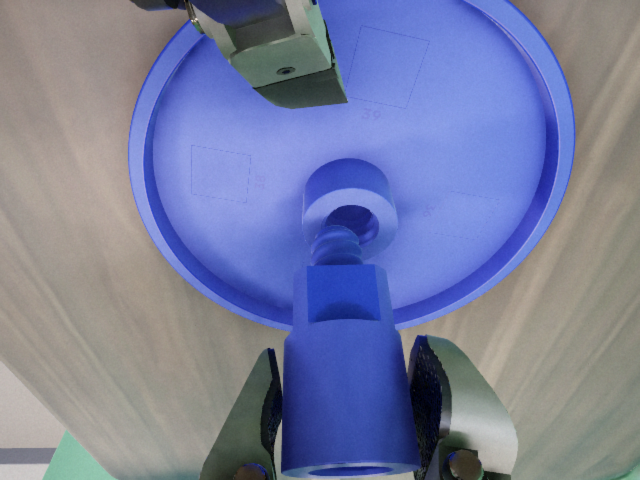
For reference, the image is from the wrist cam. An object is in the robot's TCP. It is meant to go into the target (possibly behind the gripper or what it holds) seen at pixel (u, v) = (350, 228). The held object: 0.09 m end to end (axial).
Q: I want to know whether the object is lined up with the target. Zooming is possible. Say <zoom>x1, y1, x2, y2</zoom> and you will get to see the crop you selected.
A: <zoom>200, 100, 520, 420</zoom>
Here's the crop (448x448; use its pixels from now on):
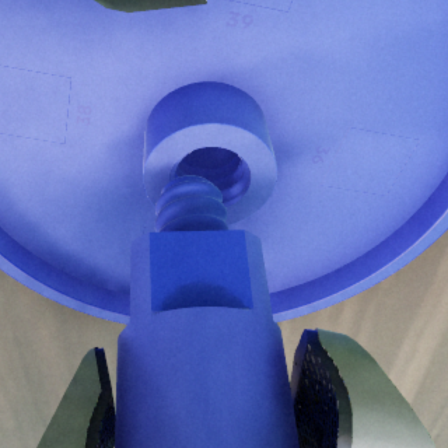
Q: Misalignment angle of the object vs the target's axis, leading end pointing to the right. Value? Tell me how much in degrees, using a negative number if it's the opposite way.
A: 0
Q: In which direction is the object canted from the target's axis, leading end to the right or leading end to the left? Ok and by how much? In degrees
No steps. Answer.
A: 0°
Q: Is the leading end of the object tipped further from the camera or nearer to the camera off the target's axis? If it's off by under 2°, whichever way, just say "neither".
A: nearer
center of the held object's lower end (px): (188, 190)
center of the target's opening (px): (210, 179)
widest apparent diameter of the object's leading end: 56 px
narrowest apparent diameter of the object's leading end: 33 px
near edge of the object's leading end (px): (187, 173)
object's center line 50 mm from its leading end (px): (199, 344)
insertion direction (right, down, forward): [0.00, -0.65, 0.76]
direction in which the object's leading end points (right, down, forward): [-0.03, -0.81, 0.58]
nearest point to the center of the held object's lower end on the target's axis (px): (211, 190)
